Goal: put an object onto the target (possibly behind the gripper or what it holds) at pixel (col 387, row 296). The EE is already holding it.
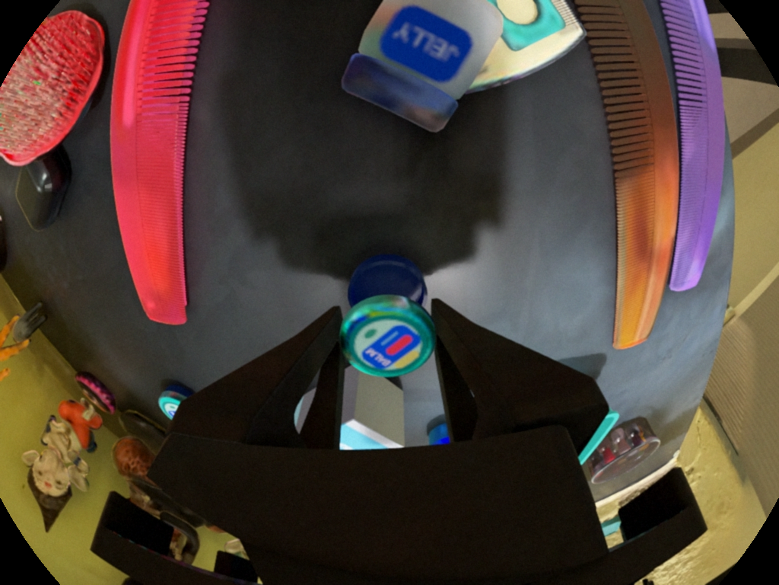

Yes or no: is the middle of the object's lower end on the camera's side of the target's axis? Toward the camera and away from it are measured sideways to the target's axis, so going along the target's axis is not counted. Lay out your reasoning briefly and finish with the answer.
Leading end at (387, 334), target at (387, 296)
Gap along the axis ≈ 20.2 mm
Pushed straight on, it lands at (388, 304)
Its miss has a component of 7.9 px away from the camera
Scale that way ≈ 1.91 px/mm
Offset = 7.9 / 1.91 = 4.1 mm
=> no
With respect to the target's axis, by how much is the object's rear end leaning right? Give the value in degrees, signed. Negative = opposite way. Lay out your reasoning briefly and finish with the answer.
Leading end at (387, 334)
10 mm back along its center line: (388, 352)
If it were straight, that would be at (387, 352)
The difference has a component of 0.8 px right
At about 2.79 px/mm, that's 0.8 / 2.79 = 0.3 mm
Its rear end leans asin(0.3 / 10) = 2° that way, so its leading end points left
=> 2
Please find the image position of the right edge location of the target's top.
(427, 297)
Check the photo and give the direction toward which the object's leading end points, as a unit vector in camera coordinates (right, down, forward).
[-0.02, -0.53, 0.85]
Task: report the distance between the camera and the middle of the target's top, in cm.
13.1 cm
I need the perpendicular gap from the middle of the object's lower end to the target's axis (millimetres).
4.2 mm
